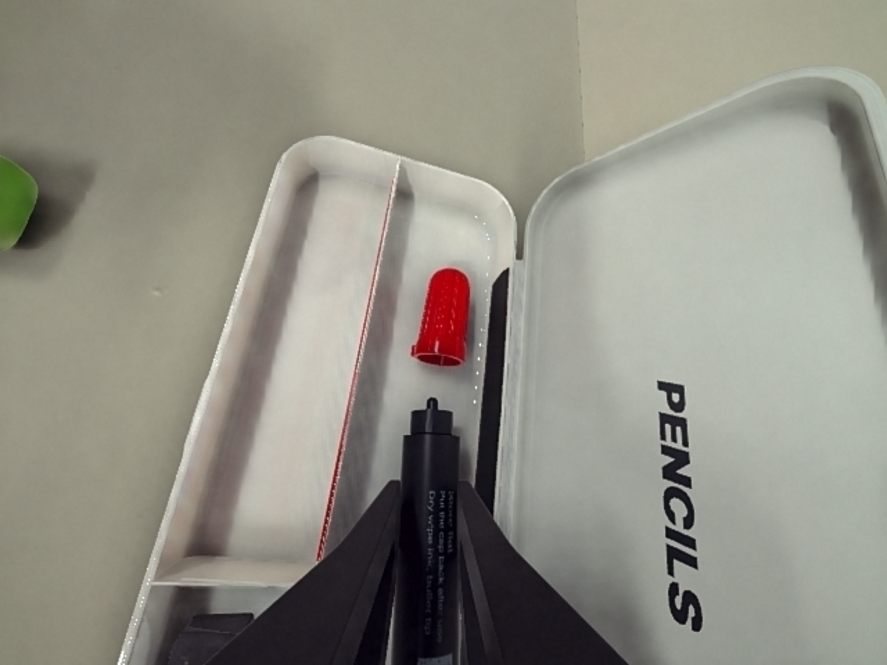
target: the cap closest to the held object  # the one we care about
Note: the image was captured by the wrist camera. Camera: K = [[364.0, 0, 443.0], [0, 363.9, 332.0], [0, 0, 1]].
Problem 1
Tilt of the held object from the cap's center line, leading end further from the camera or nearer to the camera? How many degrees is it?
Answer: 2° further
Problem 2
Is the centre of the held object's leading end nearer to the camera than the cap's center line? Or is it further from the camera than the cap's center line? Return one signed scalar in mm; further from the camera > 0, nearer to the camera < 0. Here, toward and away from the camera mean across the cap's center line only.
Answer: -2
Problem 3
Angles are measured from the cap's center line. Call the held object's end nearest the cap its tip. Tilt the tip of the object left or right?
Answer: Right
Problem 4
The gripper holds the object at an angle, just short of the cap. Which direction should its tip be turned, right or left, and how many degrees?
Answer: Right, 6 degrees
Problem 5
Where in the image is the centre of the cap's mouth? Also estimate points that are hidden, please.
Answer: [439, 360]
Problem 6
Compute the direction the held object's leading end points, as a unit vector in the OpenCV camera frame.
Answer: [0.02, -0.94, 0.34]
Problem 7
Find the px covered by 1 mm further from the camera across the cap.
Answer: 0.7
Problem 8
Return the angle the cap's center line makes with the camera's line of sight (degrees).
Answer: 77
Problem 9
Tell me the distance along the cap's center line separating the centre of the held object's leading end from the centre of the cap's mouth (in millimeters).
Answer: 13
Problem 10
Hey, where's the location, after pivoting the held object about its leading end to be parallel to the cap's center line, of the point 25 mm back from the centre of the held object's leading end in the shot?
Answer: [421, 478]
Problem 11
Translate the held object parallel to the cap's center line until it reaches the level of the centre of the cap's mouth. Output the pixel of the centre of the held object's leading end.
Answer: [437, 358]
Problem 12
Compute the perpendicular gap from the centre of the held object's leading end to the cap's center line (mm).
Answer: 2
